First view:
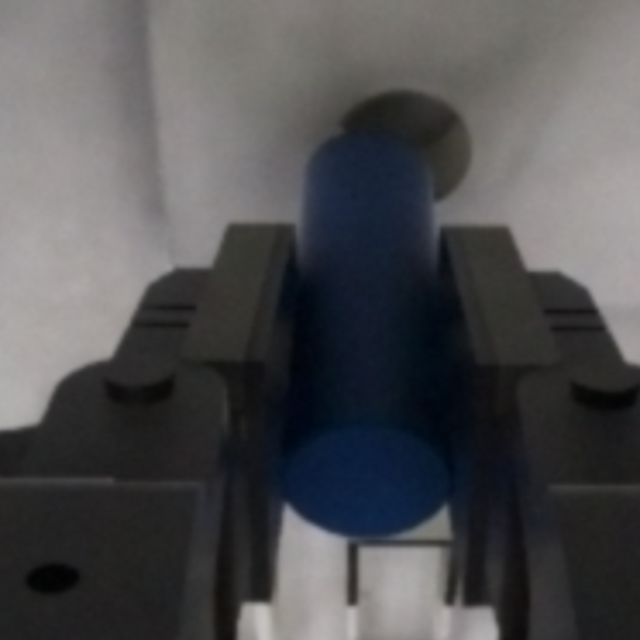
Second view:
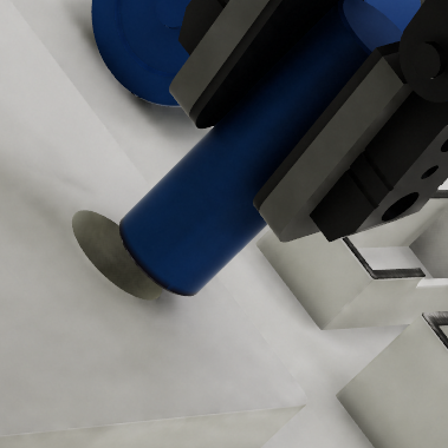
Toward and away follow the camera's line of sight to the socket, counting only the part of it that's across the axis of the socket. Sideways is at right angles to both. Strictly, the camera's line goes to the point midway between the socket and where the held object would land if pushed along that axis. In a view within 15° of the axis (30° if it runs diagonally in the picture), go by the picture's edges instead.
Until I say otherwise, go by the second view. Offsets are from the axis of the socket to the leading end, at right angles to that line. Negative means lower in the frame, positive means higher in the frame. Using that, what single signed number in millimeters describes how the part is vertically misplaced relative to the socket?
-4.5 mm
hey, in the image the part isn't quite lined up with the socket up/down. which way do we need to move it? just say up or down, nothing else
up
